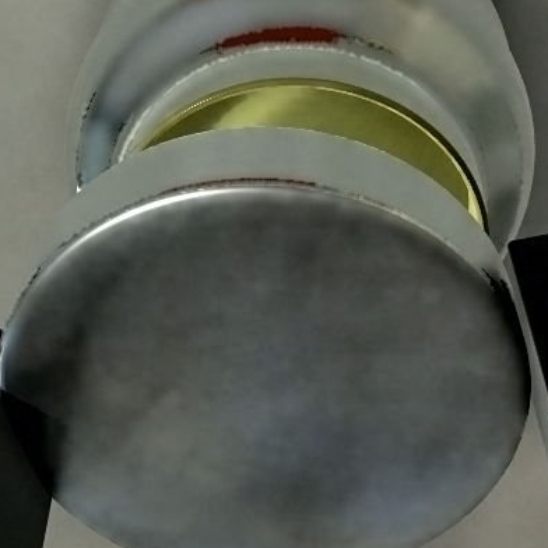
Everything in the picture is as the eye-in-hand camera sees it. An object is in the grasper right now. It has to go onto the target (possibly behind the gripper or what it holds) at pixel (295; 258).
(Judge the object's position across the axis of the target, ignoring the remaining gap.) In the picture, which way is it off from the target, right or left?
left

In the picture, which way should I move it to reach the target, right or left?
right

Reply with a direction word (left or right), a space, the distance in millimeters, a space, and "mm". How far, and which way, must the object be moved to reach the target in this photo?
right 3.2 mm
